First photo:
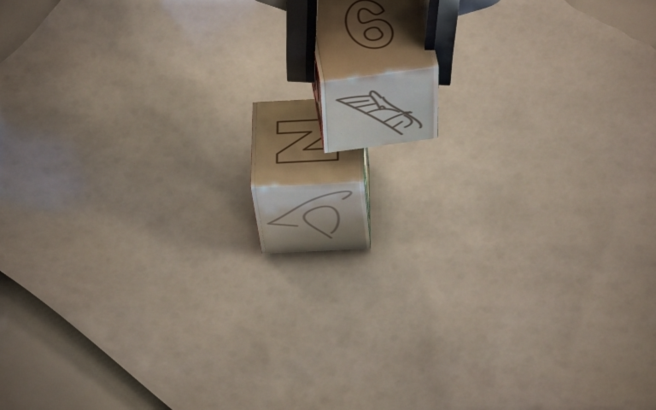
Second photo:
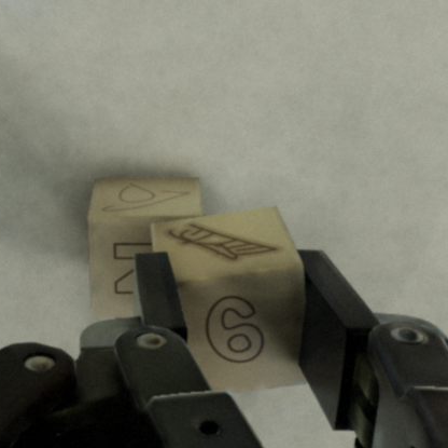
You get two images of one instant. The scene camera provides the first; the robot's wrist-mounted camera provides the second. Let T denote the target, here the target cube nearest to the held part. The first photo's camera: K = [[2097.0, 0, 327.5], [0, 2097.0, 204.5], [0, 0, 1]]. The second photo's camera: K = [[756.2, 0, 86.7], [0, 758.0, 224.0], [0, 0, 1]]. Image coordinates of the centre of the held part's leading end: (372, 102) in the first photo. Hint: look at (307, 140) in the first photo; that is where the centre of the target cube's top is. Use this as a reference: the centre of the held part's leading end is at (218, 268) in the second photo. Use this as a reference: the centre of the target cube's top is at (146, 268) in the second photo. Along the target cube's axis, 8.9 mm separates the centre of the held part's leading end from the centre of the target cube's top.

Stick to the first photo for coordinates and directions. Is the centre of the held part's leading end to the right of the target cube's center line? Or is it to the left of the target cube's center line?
right
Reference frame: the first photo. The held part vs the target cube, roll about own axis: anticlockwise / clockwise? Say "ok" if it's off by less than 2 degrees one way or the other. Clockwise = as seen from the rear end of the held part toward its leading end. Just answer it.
anticlockwise
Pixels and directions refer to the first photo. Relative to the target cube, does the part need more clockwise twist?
Yes.
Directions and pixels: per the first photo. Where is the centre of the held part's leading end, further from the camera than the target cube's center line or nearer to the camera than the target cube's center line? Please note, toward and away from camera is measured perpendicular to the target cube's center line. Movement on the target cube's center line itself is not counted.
further
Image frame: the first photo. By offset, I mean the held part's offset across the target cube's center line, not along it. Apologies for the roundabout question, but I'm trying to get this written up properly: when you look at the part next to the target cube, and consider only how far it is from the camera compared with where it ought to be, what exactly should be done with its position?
Move it closer to the camera
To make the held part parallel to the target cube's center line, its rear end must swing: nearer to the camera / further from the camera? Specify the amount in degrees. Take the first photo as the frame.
2 degrees further
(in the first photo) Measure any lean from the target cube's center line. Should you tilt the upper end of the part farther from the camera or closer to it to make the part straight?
farther
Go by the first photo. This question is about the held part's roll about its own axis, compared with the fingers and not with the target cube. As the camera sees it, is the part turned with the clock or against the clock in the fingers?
against
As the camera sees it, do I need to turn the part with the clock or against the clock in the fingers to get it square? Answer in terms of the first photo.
with
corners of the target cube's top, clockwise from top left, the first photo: (252, 100), (363, 94), (364, 182), (250, 187)
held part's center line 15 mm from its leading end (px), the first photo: (371, 65)
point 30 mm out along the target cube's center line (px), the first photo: (297, 65)
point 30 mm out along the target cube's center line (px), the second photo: (145, 329)
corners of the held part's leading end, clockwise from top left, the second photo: (149, 223), (275, 204), (284, 312), (166, 327)
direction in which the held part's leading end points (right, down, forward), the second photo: [0.04, -0.42, 0.91]
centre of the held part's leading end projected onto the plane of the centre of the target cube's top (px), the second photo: (215, 253)
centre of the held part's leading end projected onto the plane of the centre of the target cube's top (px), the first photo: (374, 124)
